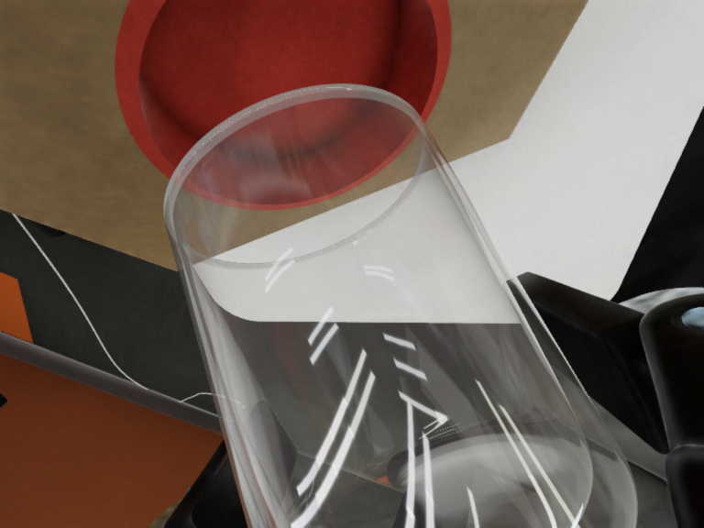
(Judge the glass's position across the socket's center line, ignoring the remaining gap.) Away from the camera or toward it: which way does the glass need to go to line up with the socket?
toward
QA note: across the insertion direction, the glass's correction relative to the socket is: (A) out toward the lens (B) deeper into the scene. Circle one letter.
A
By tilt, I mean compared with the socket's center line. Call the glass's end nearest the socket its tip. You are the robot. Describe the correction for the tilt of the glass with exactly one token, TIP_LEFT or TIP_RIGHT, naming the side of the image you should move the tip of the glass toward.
TIP_RIGHT
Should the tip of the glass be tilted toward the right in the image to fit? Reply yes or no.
yes
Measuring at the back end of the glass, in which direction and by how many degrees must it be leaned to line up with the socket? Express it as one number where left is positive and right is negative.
+3°
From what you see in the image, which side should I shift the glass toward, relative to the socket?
The right
